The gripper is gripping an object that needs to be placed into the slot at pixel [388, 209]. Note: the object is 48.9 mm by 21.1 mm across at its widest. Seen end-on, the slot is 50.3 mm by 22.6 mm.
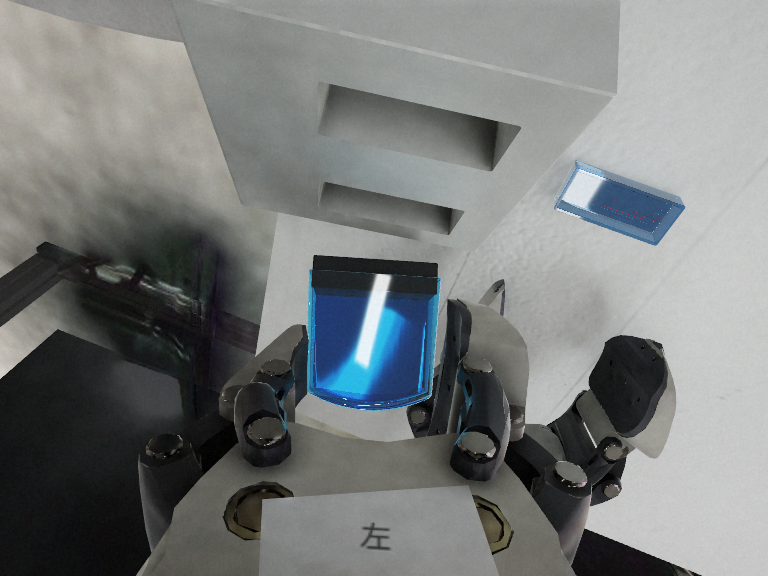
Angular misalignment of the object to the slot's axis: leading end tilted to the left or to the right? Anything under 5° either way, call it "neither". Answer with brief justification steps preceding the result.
Leading end at [375, 263]
50 mm back along its center line: [368, 394]
If it were straight, that would be at [351, 392]
The difference has a component of 16.5 px to the right
At about 2.73 px/mm, that's 16.5 / 2.73 = 6.0 mm
Its rear end leans asin(6.0 / 50) = 7° that way, so its leading end points to the left
=> left
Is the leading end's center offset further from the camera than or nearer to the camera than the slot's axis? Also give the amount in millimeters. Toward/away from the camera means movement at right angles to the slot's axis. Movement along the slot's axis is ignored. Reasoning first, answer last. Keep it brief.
Leading end at [375, 263], slot at [388, 209]
Gap along the axis ≈ 13.2 mm
Pushed straight in, it lands at [380, 232]
Its miss has a component of 23.1 px further from the camera
Scale that way ≈ 1.08 px/mm
Offset = 23.1 / 1.08 = 21.4 mm
=> further, 21.4 mm
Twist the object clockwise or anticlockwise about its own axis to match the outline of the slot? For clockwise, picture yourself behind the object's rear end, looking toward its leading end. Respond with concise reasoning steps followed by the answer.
Across its leading end, its midline runs from [314, 259] to [434, 267]
Matched to the slot, that would run from [314, 258] to [433, 267]
So it's rolled about 2° anticlockwise
=> clockwise
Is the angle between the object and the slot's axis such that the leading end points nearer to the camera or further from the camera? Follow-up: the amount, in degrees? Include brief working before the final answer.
If it were straight, the object would be seen about 71° from end-on
It's seen about 76° from end-on
Its rear end leans 76 - 71 = 5° further from the camera, so its leading end points nearer to the camera
=> nearer, 5°
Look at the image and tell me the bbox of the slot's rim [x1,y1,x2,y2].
[318, 180, 465, 235]
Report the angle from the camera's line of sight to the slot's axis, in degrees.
65°
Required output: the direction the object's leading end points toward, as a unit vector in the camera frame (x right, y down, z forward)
[0.05, -0.98, 0.19]
